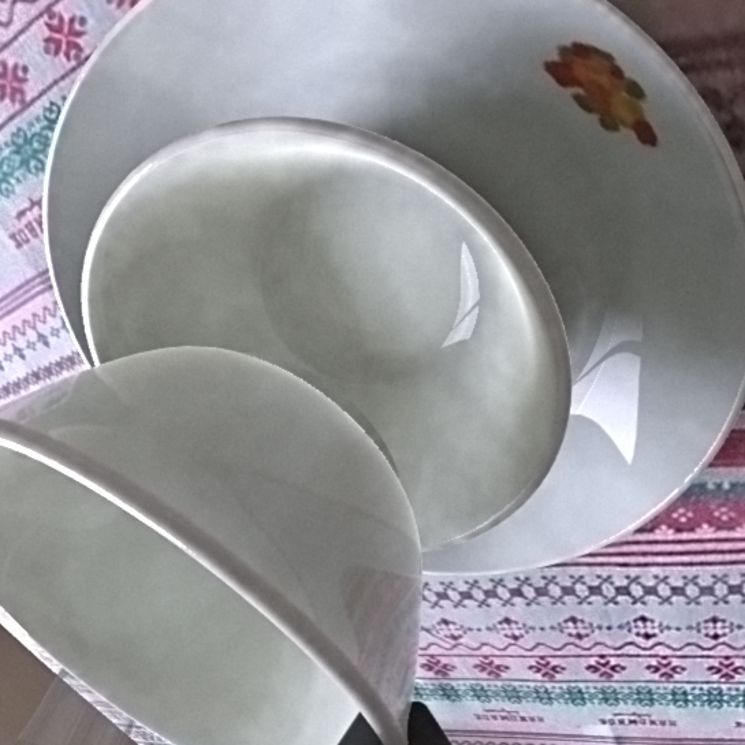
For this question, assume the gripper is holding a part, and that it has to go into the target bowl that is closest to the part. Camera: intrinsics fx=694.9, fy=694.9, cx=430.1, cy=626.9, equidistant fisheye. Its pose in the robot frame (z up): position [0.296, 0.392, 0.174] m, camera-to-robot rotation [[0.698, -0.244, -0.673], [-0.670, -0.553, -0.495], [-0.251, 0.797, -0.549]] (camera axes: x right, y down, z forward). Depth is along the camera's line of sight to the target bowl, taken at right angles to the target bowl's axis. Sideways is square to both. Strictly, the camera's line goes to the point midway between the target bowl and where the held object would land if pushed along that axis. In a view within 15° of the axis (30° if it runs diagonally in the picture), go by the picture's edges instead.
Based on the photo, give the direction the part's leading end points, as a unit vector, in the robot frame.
[0.14, -0.09, -0.99]
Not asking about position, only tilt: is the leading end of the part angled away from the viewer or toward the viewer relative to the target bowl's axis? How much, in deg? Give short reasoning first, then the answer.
If it were straight, the part would be seen about 49° from end-on
It's seen about 55° from end-on
Its tail end leans 55 - 49 = 6° away from the viewer, so its leading end points toward the viewer
So: Toward, 6°
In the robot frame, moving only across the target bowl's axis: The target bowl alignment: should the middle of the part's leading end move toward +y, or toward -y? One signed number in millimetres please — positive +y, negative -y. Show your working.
Move to the right ≈ -7.3 mm, along [0.24, -0.97, 0.00]
Move away from the viewer ≈ -14.6 mm, along [-0.97, -0.24, 0.00]
y: -7.3 × -0.97 + -14.6 × -0.24 = 10.6 mm
So: 10.6
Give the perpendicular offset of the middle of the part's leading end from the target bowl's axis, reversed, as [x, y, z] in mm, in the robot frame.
[12.4, 10.6, 0.0]
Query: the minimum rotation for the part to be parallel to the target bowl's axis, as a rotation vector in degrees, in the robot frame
[5, 8, 0]
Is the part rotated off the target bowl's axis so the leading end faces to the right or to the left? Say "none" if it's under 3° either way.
Right
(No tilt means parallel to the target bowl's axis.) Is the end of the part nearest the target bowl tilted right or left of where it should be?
right
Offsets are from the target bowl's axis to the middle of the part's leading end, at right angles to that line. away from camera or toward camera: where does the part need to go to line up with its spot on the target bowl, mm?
toward camera, 14.6 mm
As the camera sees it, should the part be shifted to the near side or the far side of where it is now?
the near side
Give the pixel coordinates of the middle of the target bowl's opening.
[298, 377]
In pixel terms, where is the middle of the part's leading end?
[288, 457]
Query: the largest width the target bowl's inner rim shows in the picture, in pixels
486 px
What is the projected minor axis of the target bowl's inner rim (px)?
378 px
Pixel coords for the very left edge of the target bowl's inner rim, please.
[93, 259]
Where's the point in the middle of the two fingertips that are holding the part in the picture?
[395, 729]
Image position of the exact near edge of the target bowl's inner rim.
[428, 182]
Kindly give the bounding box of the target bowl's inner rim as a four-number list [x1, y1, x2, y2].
[89, 136, 551, 545]
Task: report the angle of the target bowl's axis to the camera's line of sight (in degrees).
43°
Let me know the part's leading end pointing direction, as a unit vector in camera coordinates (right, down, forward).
[0.41, -0.77, 0.49]
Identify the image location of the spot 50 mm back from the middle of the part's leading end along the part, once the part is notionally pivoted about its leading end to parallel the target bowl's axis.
[183, 649]
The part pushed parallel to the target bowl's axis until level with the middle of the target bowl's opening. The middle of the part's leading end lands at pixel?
[300, 436]
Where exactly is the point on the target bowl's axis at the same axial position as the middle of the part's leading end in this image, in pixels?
[284, 397]
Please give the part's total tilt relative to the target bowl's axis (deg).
10°
